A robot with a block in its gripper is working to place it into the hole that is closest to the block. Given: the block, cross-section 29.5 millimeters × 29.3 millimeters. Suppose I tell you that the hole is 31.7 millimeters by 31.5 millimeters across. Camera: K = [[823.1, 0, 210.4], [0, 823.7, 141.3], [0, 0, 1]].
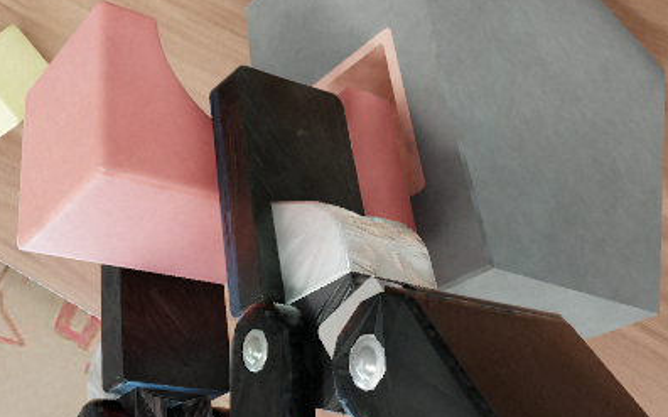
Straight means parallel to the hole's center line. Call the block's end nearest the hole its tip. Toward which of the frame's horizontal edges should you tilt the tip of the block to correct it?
Toward the bottom edge
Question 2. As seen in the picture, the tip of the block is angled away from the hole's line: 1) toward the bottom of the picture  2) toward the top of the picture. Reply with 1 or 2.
2
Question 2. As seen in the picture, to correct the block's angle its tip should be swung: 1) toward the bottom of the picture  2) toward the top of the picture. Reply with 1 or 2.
1
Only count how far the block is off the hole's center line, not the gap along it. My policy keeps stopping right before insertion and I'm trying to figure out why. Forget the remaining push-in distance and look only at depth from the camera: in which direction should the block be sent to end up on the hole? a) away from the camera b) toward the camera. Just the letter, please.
a
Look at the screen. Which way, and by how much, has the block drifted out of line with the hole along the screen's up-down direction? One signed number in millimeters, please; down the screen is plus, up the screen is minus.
+9.4 mm
